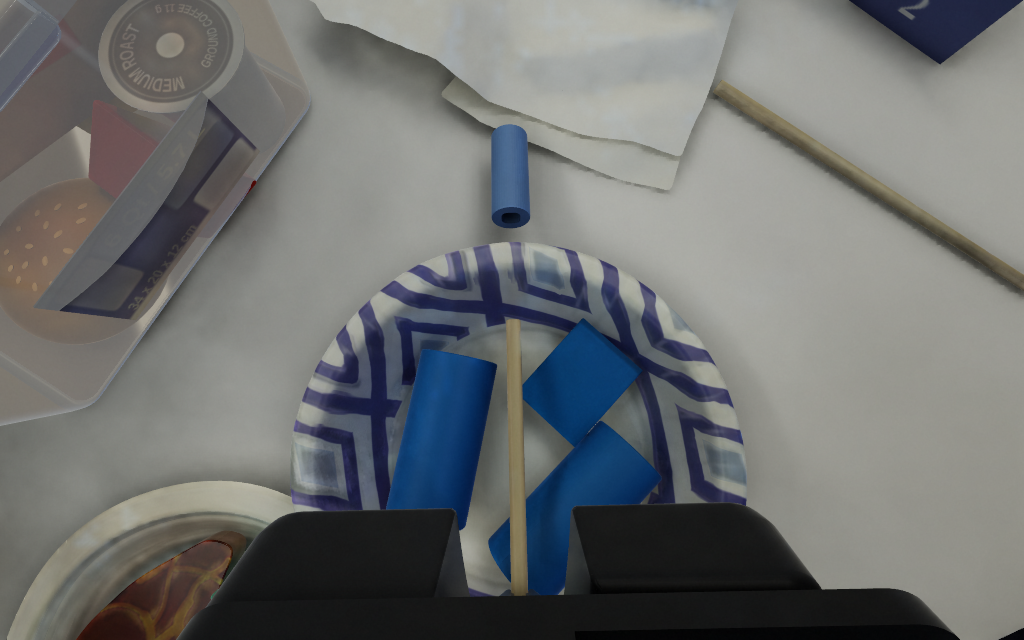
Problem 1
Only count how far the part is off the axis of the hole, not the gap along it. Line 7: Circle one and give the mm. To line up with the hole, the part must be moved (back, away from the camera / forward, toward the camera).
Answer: Forward, toward the camera, 3.3 mm
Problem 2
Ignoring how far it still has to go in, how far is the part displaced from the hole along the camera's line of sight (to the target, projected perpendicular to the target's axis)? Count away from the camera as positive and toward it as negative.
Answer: +3.3 mm
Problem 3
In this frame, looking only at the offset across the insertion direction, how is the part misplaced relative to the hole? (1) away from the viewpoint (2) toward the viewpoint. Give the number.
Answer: 1
